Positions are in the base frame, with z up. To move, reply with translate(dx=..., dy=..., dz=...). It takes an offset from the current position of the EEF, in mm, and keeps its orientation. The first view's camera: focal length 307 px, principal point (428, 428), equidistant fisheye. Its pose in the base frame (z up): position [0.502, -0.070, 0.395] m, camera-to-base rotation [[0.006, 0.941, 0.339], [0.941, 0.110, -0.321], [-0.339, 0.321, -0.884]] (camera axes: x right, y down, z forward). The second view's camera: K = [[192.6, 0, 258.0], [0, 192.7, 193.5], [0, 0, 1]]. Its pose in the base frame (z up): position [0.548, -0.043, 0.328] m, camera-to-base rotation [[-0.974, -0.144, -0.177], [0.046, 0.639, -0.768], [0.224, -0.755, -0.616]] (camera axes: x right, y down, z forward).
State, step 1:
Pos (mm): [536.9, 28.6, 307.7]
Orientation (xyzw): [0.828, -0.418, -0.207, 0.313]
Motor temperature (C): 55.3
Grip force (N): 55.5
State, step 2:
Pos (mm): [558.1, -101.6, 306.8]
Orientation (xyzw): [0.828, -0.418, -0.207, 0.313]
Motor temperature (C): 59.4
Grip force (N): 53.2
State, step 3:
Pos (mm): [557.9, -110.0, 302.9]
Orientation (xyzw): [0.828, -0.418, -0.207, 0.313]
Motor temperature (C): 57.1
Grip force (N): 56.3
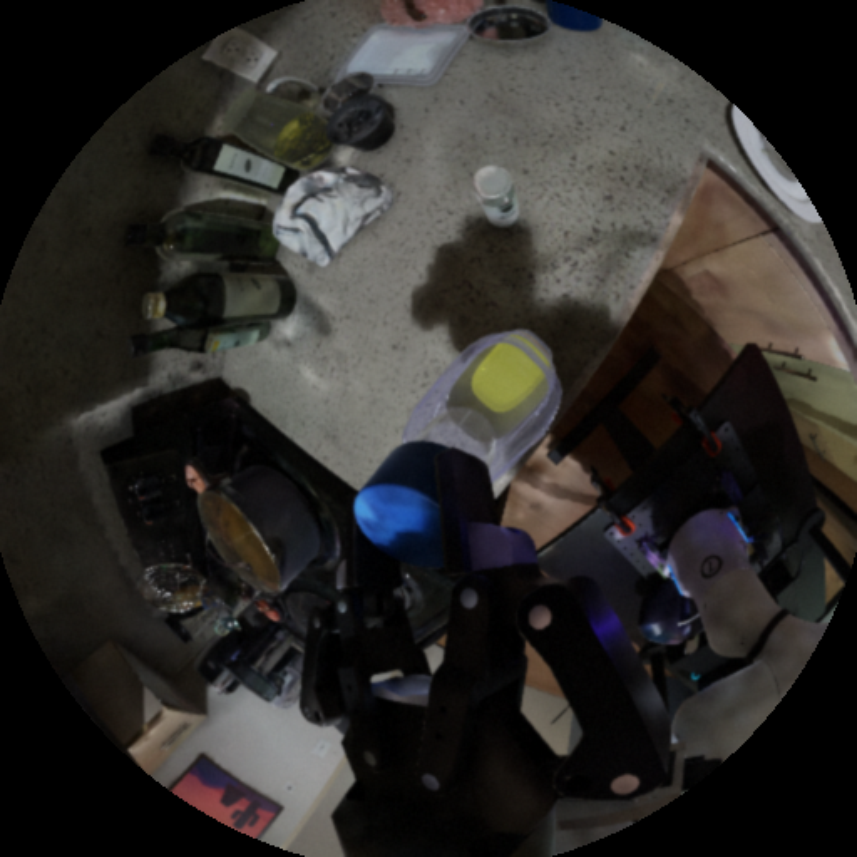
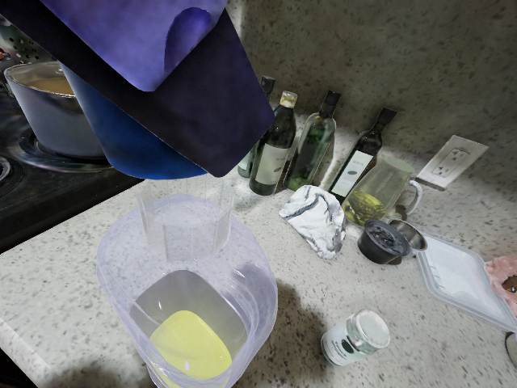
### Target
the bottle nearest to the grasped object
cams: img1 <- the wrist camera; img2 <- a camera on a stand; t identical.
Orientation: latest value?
[0.828, -0.418, -0.207, 0.313]
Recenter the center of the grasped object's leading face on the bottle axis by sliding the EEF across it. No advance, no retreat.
translate(dx=-2.3, dy=0.7, dz=0.0)
